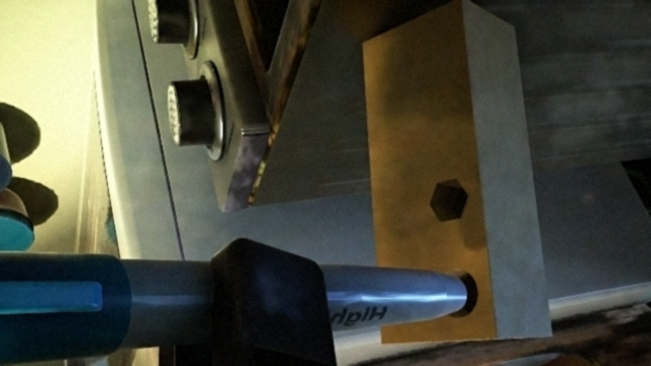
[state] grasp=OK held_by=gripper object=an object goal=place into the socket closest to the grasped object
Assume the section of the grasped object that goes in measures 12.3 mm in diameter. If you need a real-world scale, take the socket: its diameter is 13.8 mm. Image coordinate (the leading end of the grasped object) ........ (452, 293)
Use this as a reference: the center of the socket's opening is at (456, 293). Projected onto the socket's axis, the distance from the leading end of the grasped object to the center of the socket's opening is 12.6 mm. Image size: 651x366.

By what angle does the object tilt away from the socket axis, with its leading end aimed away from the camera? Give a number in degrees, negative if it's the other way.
2
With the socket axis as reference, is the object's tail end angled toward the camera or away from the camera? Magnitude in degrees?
toward, 2 deg
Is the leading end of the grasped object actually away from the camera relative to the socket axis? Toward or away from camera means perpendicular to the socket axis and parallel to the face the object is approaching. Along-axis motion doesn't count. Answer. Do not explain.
no
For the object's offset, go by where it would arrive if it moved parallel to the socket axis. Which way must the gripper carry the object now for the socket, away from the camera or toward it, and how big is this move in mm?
Away from the camera, 7.2 mm.
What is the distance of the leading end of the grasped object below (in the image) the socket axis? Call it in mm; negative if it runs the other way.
0.2
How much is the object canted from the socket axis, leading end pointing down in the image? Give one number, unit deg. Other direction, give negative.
-2
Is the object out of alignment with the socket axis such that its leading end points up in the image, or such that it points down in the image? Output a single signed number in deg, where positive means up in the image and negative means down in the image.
2
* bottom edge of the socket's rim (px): (456, 318)
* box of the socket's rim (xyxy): [436, 268, 477, 318]
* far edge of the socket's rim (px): (436, 292)
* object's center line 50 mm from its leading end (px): (320, 297)
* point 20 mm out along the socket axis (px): (413, 291)
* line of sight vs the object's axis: 33 deg
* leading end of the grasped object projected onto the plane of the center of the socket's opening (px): (478, 295)
